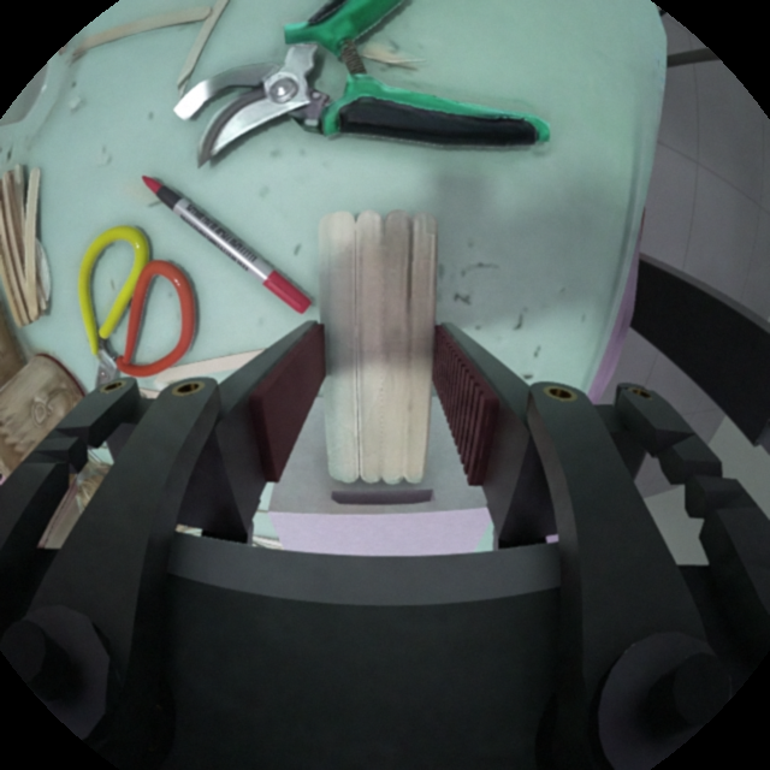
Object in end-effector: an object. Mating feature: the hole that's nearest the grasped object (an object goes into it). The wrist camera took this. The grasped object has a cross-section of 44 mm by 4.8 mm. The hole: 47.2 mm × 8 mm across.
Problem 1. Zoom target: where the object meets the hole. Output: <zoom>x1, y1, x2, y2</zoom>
<zoom>60, 80, 540, 560</zoom>
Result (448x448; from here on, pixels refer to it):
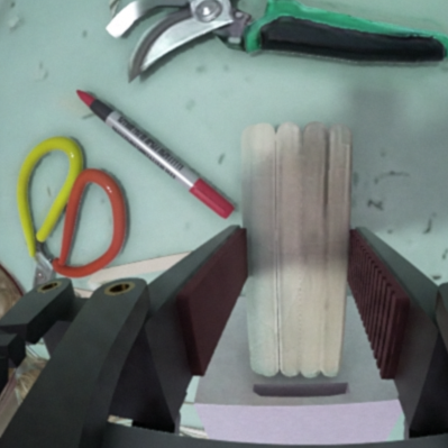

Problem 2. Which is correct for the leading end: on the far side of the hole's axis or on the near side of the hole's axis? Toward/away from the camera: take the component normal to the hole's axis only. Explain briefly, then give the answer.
Leading end at (296, 374), hole at (301, 390)
Gap along the axis ≈ 3.2 mm
Pushed straight in, it lands at (296, 378)
Its miss has a component of 11.4 px to the far side
Scale that way ≈ 1.6 px/mm
Offset = 11.4 / 1.6 = 7.1 mm
So: Far side

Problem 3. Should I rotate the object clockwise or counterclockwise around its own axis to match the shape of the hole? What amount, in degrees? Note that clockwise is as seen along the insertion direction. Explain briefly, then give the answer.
Across its leading end, its midline runs from (255, 373) to (337, 374)
Matched to the hole, that would run from (255, 375) to (336, 373)
So it's rolled about 3° clockwise
So: 3 degrees counterclockwise

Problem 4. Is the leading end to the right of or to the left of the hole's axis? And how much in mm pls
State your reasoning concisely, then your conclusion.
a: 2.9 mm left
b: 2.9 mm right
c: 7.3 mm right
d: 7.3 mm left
Leading end at (296, 374), hole at (301, 390)
Gap along the axis ≈ 3.2 mm
Pushed straight in, it lands at (296, 378)
Its miss has a component of 5.9 px left
Scale that way ≈ 2.03 px/mm
Offset = 5.9 / 2.03 = 2.9 mm
So: a

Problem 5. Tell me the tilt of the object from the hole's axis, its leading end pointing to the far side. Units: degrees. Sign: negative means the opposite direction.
-16

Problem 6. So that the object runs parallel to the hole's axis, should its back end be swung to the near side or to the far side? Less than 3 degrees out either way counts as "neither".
Near side

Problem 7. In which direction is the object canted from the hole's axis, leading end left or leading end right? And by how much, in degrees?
2 degrees right
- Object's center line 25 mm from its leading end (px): (296, 330)
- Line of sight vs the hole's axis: 35 degrees
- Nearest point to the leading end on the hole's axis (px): (301, 386)
